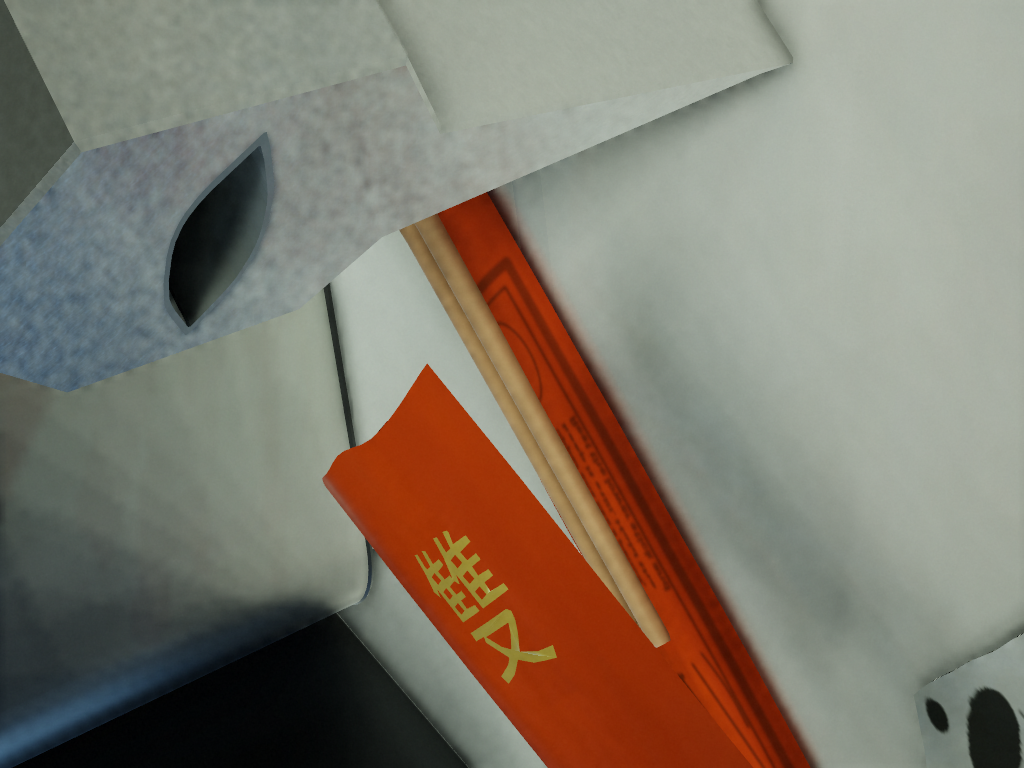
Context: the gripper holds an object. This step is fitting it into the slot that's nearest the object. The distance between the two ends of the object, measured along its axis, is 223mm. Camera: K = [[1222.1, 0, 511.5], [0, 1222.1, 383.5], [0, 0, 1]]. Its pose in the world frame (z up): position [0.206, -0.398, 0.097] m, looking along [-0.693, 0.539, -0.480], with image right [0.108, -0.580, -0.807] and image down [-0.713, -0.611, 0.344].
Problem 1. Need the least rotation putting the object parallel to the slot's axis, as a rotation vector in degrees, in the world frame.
[-10, 5, 0]
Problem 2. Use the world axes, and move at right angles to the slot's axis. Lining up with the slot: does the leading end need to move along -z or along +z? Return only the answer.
+z
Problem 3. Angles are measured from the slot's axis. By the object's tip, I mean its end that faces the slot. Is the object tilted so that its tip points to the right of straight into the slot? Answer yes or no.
no
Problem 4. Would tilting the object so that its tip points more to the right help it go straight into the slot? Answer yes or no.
yes
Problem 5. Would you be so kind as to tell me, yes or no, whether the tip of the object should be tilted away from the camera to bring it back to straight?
Yes
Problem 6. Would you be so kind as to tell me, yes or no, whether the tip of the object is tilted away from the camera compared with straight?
No
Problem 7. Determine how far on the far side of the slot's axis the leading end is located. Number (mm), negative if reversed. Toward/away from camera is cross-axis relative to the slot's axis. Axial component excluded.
-0.2
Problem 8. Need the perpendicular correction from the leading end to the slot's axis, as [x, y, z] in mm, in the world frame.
[-1.4, 0.7, 3.5]
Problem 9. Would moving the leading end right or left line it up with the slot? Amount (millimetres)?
left, 3.9 mm
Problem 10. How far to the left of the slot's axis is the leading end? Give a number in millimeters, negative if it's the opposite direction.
-3.9
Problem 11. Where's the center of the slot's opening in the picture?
(215, 249)
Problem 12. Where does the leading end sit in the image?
(363, 427)
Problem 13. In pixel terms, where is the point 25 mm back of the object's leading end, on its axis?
(569, 683)
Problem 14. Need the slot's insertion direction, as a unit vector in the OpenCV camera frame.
[-0.48, -0.86, 0.18]
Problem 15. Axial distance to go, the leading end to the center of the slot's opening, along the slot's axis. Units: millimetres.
18.5 mm
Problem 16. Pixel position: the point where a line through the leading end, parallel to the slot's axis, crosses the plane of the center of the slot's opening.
(259, 227)
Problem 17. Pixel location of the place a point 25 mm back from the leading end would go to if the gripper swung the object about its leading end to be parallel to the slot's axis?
(518, 721)
